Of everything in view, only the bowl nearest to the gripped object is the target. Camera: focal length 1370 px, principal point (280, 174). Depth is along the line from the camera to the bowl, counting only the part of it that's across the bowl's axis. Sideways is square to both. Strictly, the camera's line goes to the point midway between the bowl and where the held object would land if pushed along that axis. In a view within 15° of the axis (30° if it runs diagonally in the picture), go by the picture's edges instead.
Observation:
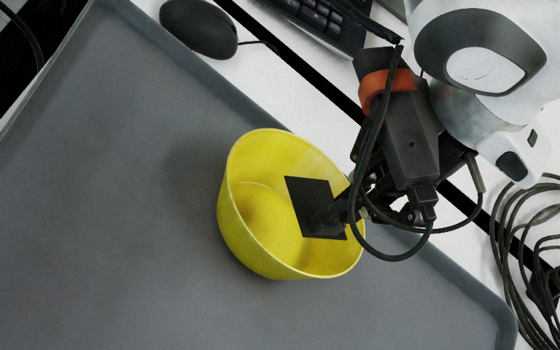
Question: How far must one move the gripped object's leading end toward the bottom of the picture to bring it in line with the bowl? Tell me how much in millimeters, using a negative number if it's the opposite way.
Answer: -17.5
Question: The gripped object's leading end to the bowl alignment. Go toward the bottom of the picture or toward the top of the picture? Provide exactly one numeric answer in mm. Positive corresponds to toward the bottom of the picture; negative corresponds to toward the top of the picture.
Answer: -17.5
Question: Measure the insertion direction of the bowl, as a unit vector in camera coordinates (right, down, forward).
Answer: [-0.59, 0.50, 0.64]
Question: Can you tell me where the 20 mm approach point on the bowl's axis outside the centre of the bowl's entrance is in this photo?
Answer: (309, 191)
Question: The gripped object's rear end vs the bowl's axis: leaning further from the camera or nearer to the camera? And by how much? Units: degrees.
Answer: 0°
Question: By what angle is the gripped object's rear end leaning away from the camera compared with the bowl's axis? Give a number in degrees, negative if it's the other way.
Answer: 0
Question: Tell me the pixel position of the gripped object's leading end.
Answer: (315, 208)
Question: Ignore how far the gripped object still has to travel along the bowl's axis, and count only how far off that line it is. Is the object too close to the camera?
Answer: No.
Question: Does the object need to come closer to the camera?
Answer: Yes.
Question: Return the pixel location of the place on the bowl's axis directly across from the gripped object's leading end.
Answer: (303, 196)
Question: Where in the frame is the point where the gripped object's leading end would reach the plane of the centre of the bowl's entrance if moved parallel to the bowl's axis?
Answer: (309, 212)
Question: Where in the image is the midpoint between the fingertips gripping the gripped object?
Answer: (343, 211)
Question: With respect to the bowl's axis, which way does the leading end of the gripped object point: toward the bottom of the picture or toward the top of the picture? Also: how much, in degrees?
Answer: up, 1°
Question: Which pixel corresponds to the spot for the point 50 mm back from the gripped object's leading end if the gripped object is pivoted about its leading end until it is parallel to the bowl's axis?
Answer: (345, 184)
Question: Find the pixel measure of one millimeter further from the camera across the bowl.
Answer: 0.6
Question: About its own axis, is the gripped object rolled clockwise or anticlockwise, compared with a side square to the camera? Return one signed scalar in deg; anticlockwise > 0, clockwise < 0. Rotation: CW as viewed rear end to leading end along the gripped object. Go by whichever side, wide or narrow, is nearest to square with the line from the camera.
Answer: -31
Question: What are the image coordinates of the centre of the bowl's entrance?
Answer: (297, 200)
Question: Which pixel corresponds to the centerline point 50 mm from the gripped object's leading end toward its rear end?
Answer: (345, 184)
